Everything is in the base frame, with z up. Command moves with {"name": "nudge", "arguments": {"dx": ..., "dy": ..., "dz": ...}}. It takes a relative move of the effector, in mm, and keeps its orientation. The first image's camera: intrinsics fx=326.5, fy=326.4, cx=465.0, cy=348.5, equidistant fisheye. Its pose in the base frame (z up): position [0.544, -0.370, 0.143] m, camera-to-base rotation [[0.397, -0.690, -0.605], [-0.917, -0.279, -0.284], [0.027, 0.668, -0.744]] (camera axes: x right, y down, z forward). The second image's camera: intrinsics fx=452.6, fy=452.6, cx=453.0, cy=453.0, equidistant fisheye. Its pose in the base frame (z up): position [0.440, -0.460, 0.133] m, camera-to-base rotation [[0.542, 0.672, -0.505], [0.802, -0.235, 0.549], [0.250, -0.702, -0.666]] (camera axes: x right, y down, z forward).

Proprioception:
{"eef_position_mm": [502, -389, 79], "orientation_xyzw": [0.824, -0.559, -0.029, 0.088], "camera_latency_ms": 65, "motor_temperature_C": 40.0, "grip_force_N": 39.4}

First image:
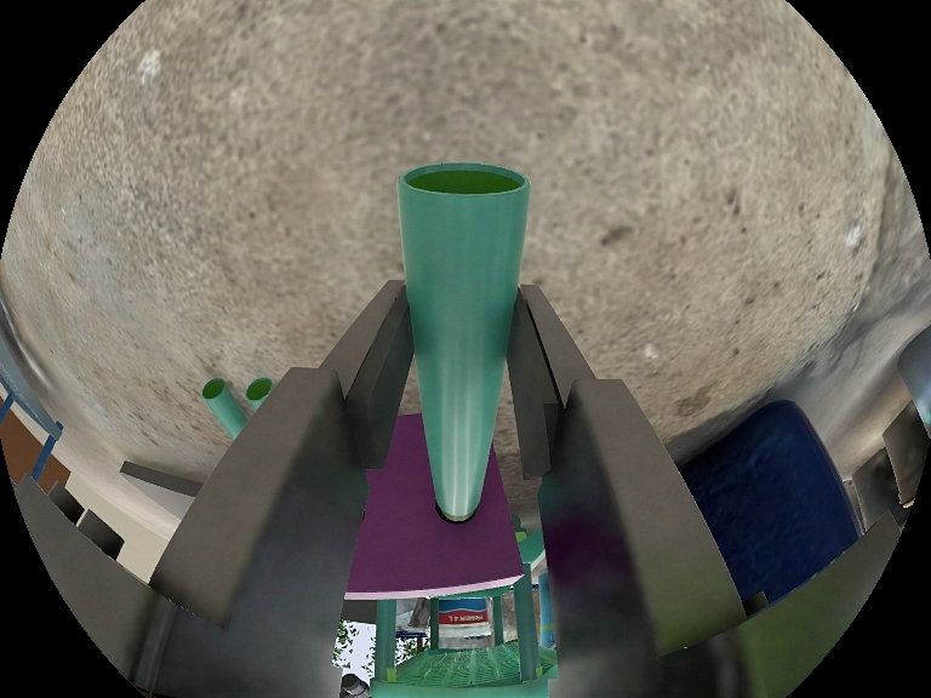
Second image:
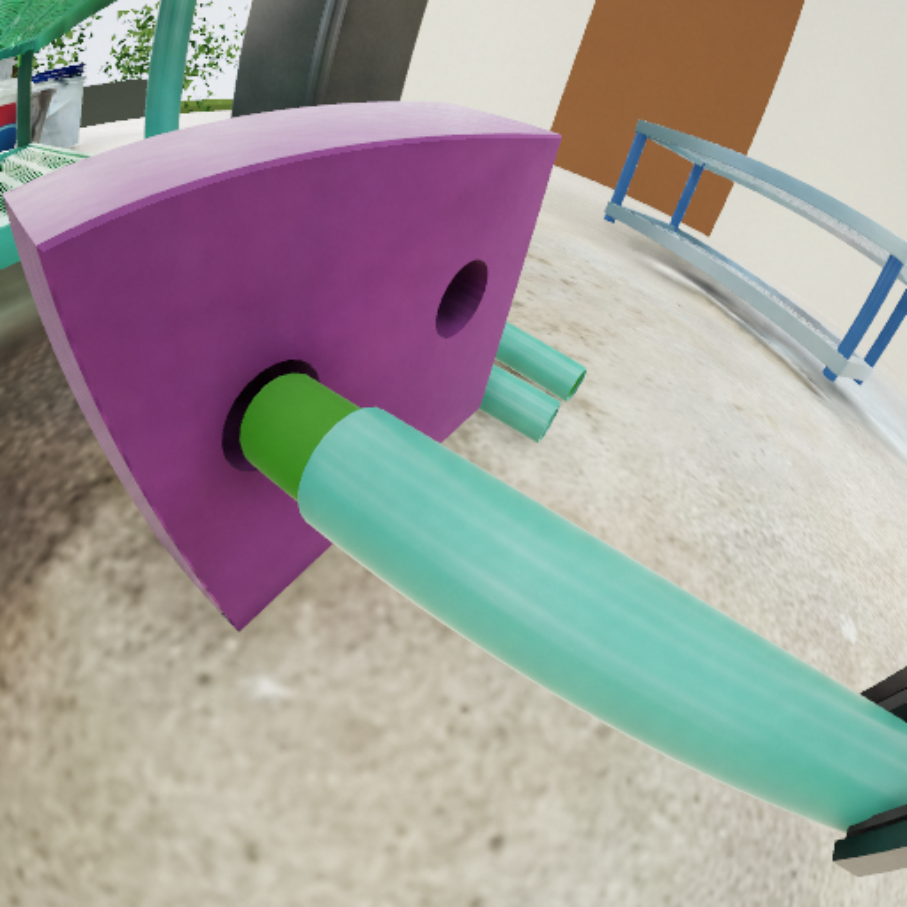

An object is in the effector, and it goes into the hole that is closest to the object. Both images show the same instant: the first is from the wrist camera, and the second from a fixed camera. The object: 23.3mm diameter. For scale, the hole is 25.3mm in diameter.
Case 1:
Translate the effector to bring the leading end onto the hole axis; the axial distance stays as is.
{"name": "nudge", "arguments": {"dx": 0, "dy": 1, "dz": -2}}
